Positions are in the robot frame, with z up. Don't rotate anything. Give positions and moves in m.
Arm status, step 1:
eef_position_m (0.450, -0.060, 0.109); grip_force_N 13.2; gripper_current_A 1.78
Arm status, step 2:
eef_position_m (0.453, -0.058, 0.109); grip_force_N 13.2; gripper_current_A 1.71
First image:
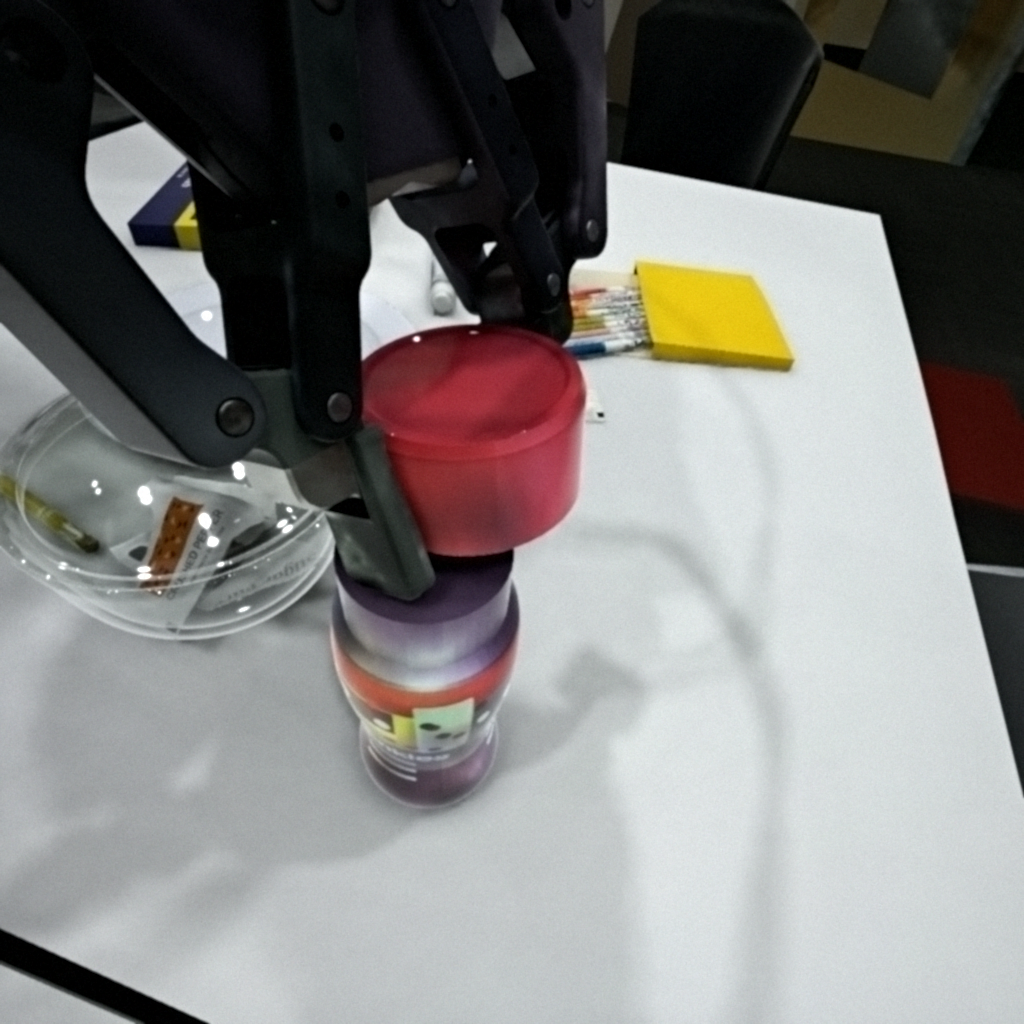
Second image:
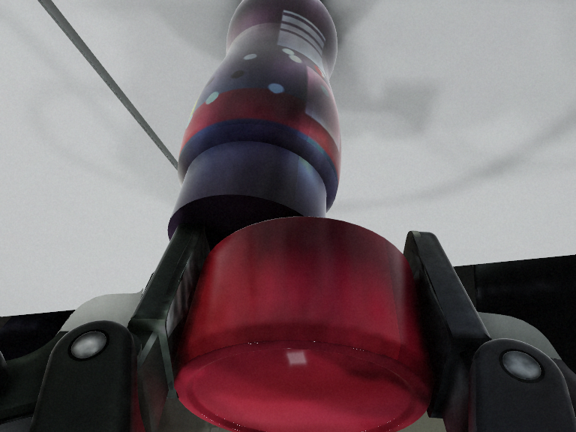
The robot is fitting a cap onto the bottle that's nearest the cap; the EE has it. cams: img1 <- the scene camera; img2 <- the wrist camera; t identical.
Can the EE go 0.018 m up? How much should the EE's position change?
(0.000, 0.000, 0.018)
